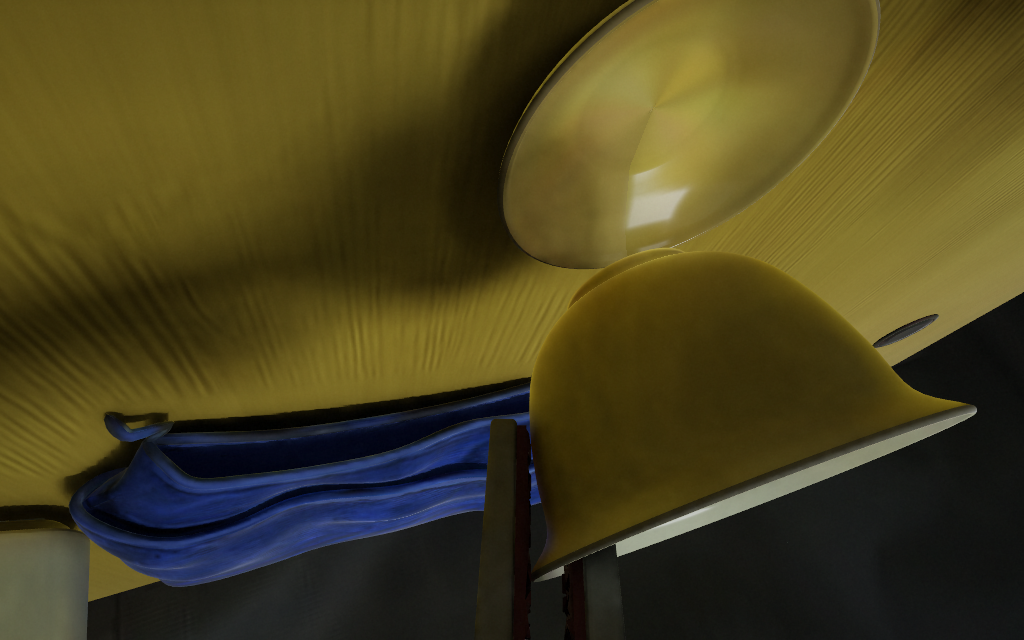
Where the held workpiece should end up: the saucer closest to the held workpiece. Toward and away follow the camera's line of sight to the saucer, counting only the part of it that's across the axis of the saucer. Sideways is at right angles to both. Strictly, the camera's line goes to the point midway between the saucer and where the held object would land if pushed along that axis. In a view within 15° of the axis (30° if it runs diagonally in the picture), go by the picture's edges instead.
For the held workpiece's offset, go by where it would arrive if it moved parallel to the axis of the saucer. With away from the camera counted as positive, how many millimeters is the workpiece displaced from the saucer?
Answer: 4 mm

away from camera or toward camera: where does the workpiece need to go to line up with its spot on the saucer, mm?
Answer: toward camera, 4 mm

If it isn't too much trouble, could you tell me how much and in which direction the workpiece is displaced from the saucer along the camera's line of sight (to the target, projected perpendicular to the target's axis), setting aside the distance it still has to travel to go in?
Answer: 4 mm away from the camera

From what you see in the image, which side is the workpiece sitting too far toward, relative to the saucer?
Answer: The left

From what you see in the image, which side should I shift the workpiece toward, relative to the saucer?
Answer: The right

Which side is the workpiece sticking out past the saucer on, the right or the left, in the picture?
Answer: left
